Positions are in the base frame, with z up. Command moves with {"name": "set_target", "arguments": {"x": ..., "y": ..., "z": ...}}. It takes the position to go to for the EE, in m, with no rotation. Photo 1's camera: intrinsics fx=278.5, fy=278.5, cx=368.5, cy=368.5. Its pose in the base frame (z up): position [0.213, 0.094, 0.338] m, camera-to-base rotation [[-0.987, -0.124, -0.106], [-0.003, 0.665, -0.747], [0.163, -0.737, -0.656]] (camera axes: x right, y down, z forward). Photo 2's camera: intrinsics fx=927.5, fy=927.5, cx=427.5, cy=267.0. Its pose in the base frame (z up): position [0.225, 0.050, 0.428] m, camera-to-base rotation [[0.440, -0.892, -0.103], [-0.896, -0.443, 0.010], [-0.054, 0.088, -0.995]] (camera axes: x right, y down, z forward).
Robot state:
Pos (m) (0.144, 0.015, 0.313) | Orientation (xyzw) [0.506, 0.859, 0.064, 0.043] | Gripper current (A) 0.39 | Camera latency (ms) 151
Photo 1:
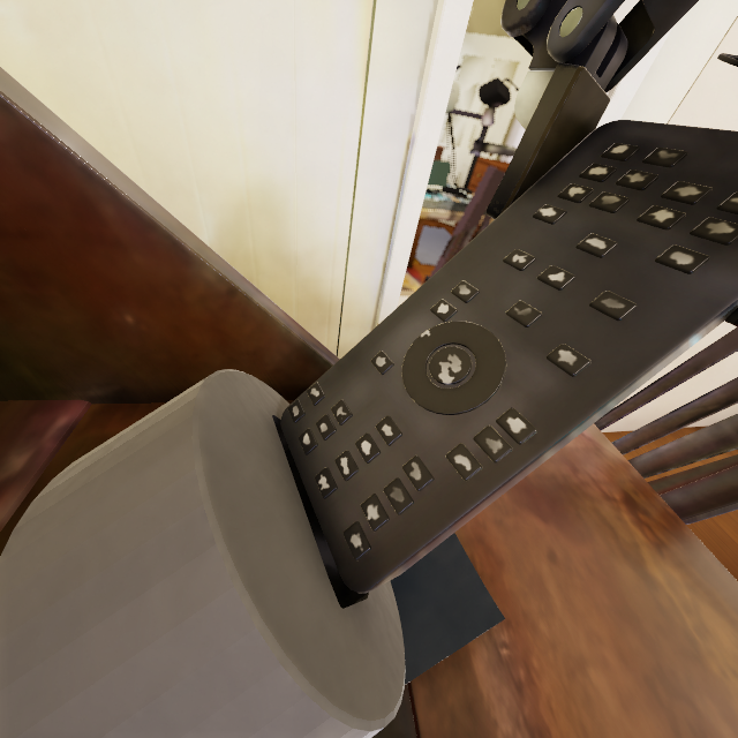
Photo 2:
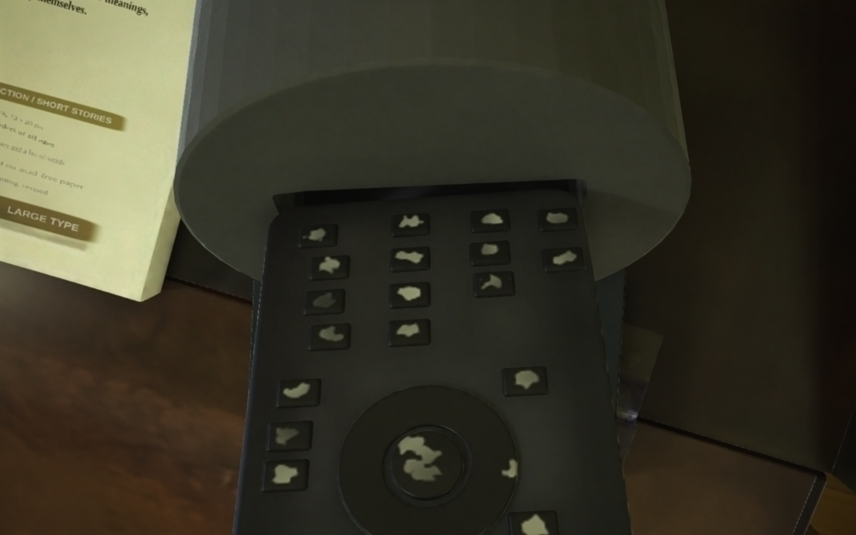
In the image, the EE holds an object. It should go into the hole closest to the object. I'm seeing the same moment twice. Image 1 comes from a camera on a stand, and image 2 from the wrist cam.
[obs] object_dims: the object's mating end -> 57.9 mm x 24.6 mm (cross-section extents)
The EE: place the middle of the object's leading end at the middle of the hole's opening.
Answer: {"name": "set_target", "arguments": {"x": 0.147, "y": 0.016, "z": 0.311}}
